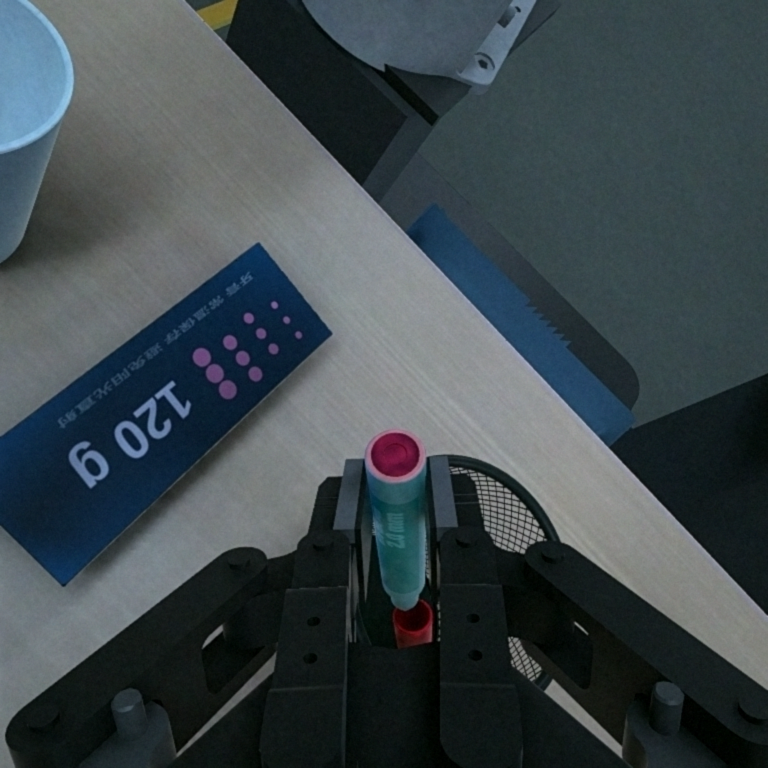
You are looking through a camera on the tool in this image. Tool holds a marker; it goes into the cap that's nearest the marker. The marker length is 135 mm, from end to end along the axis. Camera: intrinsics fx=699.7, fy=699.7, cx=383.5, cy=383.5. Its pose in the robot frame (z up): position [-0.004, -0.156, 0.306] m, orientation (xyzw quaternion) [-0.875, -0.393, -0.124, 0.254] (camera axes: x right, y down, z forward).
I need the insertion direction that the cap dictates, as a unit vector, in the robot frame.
[0.60, 0.00, -0.80]
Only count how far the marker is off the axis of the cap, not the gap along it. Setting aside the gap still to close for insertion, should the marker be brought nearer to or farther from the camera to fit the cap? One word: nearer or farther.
nearer
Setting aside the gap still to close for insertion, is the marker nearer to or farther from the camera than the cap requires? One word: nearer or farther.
farther
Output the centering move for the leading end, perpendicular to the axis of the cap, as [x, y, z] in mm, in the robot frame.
[2.8, 0.3, 2.1]
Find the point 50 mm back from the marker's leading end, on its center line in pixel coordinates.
[402, 566]
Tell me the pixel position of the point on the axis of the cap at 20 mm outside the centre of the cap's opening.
[411, 590]
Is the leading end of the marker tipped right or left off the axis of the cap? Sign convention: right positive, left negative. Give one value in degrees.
0
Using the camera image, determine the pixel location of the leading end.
[405, 607]
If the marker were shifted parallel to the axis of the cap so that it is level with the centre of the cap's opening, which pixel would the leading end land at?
[405, 611]
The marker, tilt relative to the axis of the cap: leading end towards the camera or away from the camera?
Away
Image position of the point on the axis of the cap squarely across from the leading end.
[412, 611]
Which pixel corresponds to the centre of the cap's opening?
[412, 615]
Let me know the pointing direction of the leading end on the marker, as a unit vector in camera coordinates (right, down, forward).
[0.04, 0.56, 0.83]
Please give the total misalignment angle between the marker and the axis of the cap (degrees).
13°
